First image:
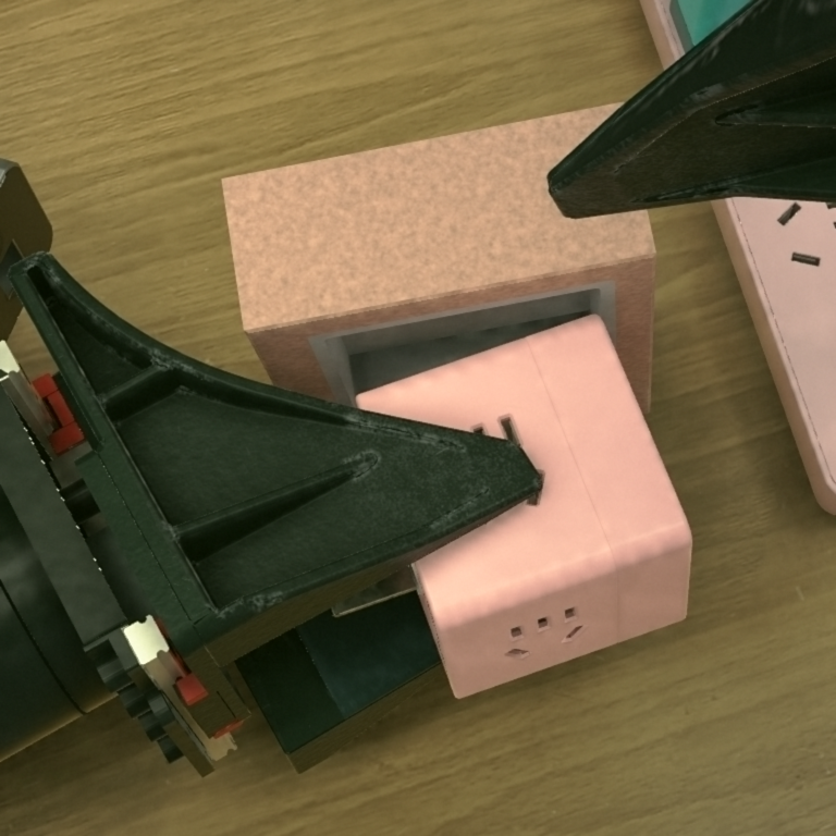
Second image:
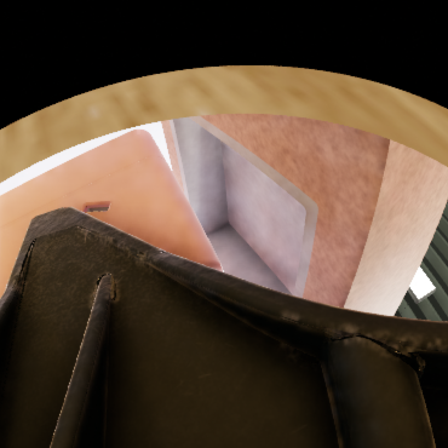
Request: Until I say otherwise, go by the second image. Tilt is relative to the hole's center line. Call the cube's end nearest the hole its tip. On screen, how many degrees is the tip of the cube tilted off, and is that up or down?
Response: 2.8°, down
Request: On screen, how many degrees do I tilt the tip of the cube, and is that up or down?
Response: 2.8°, up
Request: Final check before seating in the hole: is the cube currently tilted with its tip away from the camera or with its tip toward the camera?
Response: It is tilted with its tip 12.1° toward the camera.
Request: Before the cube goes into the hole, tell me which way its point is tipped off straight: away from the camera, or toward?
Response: Toward
